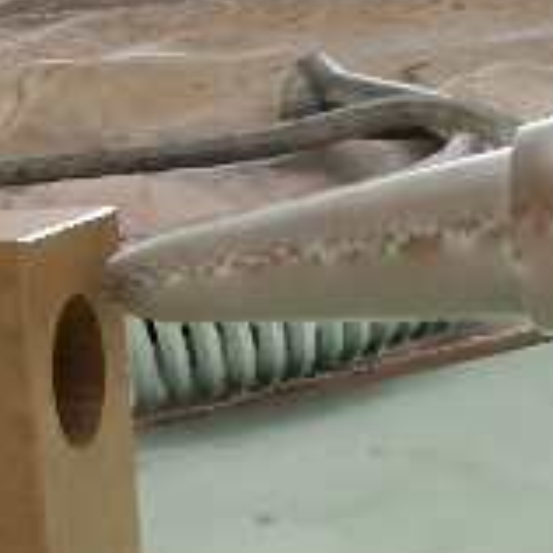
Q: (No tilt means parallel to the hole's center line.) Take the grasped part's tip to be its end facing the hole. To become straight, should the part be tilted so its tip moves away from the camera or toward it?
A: It should be tilted so its tip moves toward the camera.
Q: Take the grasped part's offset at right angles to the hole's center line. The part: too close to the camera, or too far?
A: Too far
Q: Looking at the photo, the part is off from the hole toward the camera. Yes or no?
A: No
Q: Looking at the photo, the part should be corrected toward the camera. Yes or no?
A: Yes
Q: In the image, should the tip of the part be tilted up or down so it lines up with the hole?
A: up
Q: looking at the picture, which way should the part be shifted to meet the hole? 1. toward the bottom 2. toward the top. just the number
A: 1
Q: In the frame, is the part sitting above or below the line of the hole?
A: Above
